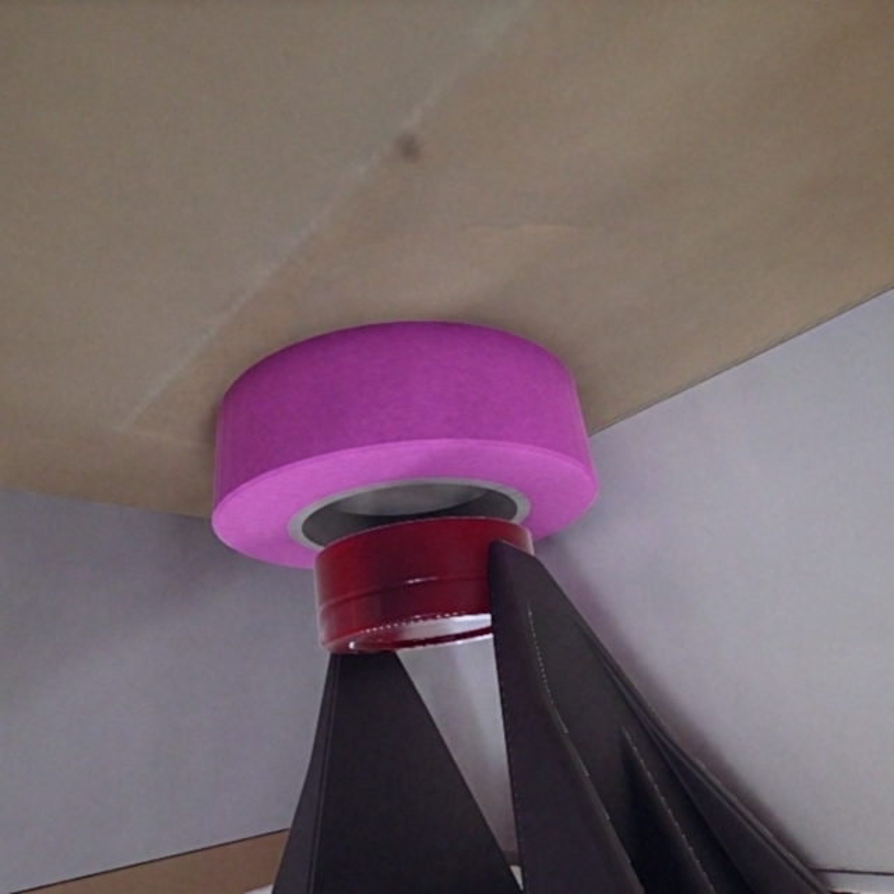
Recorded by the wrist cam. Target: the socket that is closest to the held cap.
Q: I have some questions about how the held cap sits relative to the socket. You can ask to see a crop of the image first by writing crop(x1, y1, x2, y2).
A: crop(190, 330, 630, 770)
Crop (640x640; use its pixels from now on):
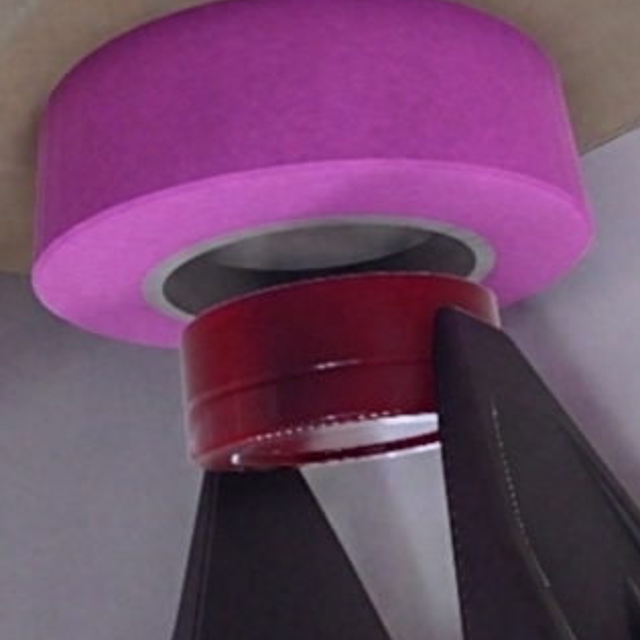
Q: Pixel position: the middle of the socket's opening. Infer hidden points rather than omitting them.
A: (322, 282)
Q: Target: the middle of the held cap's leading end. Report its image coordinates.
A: (339, 323)
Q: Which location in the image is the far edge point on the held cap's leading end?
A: (341, 357)
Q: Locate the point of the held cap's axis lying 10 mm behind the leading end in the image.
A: (347, 393)
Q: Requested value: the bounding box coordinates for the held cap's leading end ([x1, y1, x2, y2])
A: [179, 271, 494, 361]
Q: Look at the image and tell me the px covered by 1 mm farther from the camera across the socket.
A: 2.1
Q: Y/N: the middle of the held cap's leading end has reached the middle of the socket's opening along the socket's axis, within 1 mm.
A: no
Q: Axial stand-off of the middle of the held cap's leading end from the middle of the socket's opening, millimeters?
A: 7.0 mm
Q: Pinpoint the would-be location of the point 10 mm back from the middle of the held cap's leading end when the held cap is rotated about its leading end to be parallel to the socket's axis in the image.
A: (346, 394)
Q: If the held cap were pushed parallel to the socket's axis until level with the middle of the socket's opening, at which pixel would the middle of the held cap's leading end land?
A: (334, 276)
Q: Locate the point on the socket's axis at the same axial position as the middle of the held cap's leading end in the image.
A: (326, 328)
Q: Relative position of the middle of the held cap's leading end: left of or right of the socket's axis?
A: right
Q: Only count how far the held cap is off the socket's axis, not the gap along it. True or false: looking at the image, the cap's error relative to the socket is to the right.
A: True
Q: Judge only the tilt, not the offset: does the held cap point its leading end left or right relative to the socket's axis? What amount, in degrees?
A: 1° left
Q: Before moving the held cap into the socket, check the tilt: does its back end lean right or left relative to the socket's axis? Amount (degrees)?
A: 1° right
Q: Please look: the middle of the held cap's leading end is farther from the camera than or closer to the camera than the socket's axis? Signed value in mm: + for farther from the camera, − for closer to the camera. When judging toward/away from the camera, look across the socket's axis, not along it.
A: -2.4
